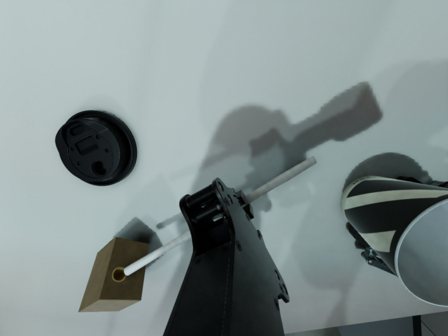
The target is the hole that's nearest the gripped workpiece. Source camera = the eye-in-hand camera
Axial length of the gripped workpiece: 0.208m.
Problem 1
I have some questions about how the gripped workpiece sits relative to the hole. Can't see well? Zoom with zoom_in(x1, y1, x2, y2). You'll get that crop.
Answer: zoom_in(90, 230, 190, 330)
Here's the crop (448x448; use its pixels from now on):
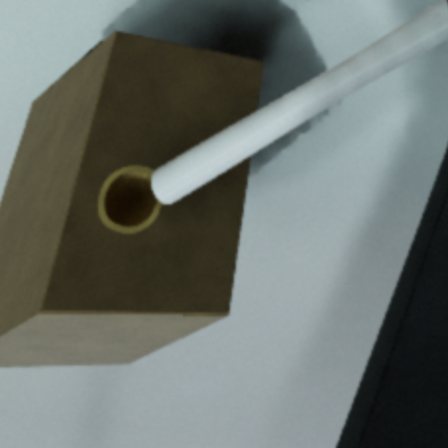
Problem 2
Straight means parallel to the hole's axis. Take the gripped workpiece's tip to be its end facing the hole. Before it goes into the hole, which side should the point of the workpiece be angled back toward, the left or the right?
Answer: It should be angled back toward the right.
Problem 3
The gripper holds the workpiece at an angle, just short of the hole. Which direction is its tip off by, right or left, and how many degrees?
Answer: Left, 17 degrees
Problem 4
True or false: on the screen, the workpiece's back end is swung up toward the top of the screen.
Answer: True
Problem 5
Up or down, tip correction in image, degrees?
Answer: Up 17°
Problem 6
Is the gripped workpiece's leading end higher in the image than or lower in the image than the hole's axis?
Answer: lower
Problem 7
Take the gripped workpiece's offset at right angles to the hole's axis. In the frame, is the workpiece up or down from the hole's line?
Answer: It's down from the line in the frame.
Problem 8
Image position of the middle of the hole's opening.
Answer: (132, 198)
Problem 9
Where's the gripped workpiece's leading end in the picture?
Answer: (164, 186)
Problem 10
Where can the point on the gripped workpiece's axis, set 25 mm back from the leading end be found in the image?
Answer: (264, 126)
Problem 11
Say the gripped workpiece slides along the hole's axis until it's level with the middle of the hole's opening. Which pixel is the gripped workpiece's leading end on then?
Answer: (131, 207)
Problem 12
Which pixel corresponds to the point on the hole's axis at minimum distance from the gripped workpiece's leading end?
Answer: (165, 176)
